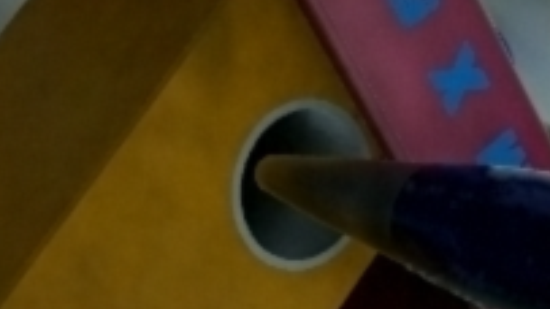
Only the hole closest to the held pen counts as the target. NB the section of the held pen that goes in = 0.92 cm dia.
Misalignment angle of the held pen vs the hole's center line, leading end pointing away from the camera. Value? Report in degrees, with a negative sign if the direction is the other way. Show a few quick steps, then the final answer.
If it were straight, the held pen would be seen about 37° from end-on
It's seen about 45° from end-on
Its rear end leans 45 - 37 = 8° away from the camera, so its leading end points towards the camera
Answer: -8
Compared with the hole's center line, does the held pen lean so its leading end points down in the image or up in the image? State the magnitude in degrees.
0°
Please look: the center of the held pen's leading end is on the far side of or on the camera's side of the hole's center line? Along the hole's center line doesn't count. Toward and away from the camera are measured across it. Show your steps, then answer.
Leading end at [264, 171], hole at [303, 185]
Gap along the axis ≈ 5.9 mm
Pushed straight in, it lands at [224, 160]
Its miss has a component of 83.2 px towards the camera
Scale that way ≈ 9.24 px/mm
Offset = 83.2 / 9.24 = 9.0 mm
Answer: camera's side
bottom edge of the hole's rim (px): [283, 259]
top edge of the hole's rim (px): [324, 110]
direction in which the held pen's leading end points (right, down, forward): [-0.73, -0.21, 0.65]
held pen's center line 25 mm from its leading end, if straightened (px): [460, 224]
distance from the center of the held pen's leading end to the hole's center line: 9.0 mm
